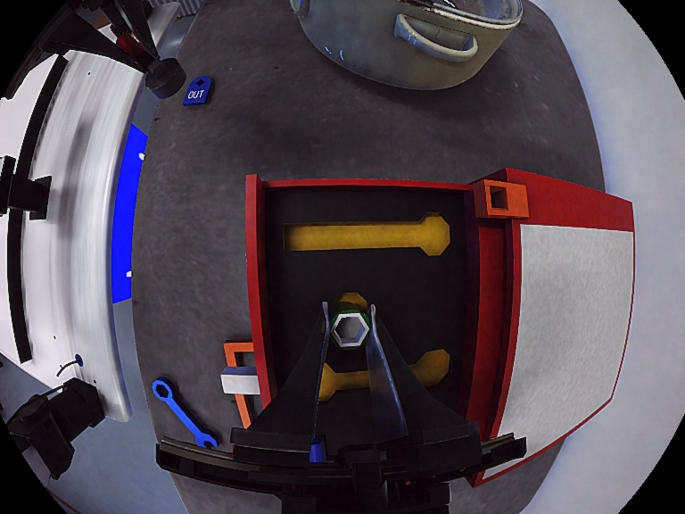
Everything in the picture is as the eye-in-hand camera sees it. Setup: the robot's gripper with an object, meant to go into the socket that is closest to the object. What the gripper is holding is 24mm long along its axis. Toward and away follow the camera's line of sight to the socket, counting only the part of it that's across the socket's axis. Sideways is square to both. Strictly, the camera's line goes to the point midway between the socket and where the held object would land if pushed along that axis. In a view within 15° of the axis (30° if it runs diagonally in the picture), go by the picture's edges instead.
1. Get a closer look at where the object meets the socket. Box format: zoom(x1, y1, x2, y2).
zoom(300, 260, 400, 360)
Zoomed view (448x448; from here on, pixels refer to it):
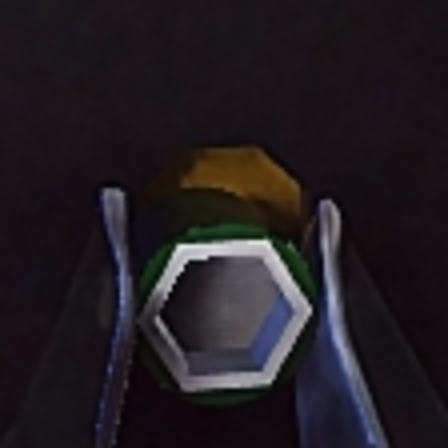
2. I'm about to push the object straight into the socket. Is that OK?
No. Move the object 4.6 mm right and 2.0 mm toward the camera. Then slide it straight in.
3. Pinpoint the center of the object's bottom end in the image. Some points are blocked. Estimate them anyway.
(198, 267)
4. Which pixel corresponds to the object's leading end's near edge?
(158, 197)
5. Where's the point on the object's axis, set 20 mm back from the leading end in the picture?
(220, 307)
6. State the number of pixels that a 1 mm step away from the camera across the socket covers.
7.2
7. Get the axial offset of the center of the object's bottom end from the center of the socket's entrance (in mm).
0.7 mm
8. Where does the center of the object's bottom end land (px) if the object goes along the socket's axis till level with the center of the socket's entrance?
(198, 265)
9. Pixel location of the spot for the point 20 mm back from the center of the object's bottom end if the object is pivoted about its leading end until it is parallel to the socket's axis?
(220, 309)
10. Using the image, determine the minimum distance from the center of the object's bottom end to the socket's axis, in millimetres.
5.0 mm
